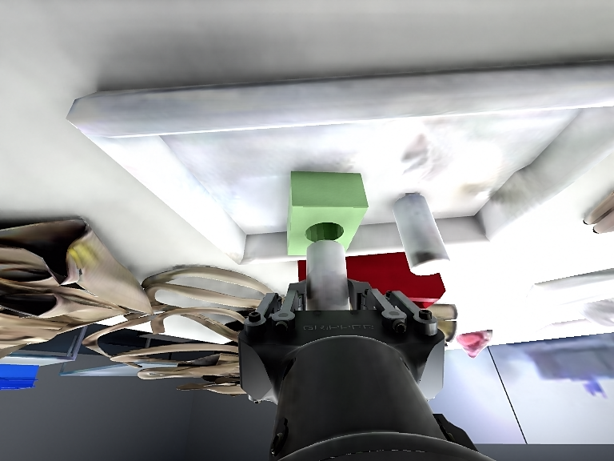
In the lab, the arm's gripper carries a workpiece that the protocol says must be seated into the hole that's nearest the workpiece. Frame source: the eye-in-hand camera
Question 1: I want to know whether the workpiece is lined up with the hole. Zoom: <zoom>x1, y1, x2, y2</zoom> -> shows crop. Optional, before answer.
<zoom>260, 190, 380, 310</zoom>
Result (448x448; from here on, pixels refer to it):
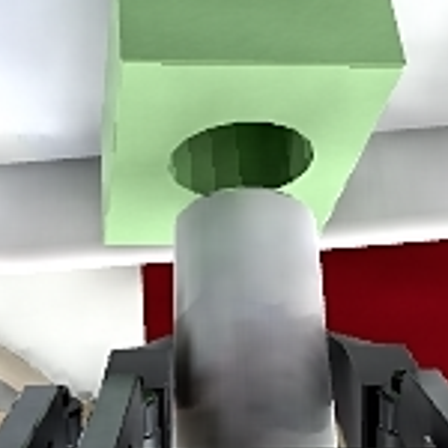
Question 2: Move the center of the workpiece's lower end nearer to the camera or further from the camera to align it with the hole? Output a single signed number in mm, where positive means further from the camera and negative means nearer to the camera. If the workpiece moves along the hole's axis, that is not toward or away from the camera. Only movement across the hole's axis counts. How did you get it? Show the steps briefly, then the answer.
Leading end at (244, 217), hole at (240, 162)
Gap along the axis ≈ 15.3 mm
Pushed straight in, it lands at (238, 166)
Its miss has a component of 3.5 px further from the camera
Scale that way ≈ 1.96 px/mm
Offset = 3.5 / 1.96 = 1.8 mm
Answer: -1.8
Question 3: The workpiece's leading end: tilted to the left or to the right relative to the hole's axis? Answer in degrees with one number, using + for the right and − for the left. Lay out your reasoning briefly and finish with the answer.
Leading end at (244, 217)
50 mm back along its center line: (253, 413)
If it were straight, that would be at (266, 412)
The difference has a component of 12.5 px to the left
At about 4.42 px/mm, that's 12.5 / 4.42 = 2.8 mm
Its rear end leans asin(2.8 / 50) = 3° that way, so its leading end points to the right
Answer: 3
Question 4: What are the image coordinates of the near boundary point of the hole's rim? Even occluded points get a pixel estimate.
(236, 121)
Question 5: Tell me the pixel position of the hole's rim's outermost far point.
(244, 197)
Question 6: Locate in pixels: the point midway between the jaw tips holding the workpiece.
(248, 340)
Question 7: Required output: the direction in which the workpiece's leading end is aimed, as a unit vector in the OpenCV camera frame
[-0.01, -0.85, 0.53]
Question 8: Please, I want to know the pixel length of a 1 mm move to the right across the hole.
3.8
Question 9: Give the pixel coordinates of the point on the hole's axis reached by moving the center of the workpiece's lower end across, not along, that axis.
(246, 213)
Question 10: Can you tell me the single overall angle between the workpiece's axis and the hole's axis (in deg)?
3°
